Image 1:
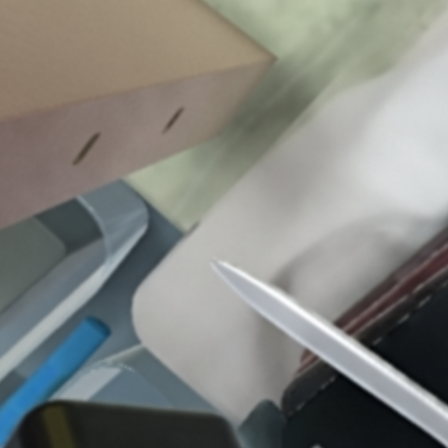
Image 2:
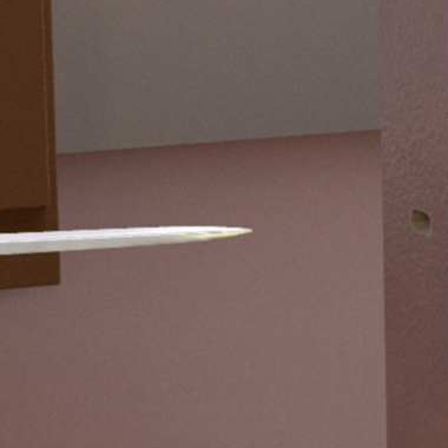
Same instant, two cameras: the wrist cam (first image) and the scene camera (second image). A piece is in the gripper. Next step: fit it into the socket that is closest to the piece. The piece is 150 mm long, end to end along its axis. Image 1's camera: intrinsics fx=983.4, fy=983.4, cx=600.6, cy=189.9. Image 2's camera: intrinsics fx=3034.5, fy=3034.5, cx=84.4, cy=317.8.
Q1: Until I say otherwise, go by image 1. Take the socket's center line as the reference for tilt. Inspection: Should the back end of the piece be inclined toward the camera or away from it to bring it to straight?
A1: The back end should be inclined 4° away from the camera.

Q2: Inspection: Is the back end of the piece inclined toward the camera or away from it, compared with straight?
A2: The back end is inclined 4° toward the camera.

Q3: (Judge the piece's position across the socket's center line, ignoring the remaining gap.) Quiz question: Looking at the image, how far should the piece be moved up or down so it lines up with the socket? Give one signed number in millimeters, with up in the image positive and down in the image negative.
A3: +2.8 mm
